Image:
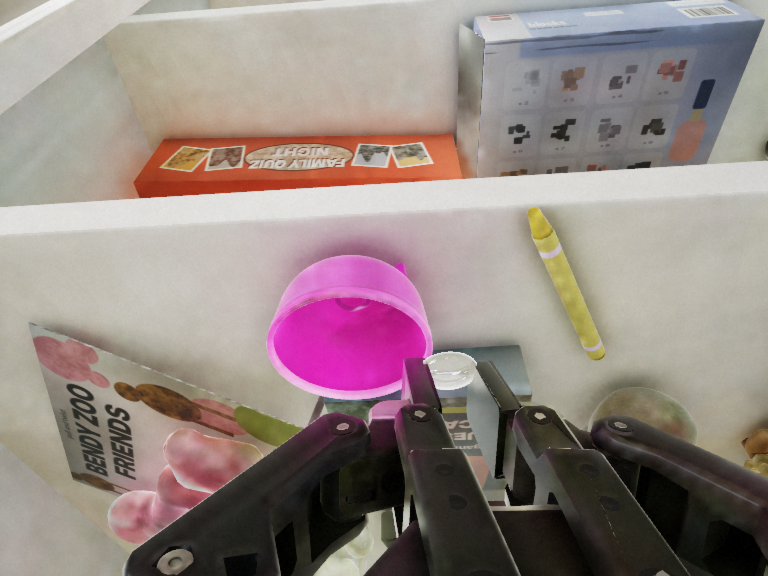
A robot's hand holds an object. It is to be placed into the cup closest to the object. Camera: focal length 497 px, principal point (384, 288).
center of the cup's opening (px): (350, 352)
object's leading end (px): (447, 362)
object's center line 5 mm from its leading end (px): (448, 375)
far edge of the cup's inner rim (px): (355, 397)
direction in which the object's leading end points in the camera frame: [-0.02, -0.81, 0.59]
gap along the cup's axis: 8 mm
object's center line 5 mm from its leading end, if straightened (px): (448, 374)
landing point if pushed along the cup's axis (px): (445, 343)
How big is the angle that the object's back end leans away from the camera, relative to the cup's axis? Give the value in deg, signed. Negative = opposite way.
11
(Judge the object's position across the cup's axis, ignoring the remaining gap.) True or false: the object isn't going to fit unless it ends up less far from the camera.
False
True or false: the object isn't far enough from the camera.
True
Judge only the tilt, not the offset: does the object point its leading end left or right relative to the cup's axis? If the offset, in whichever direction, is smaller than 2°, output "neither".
neither
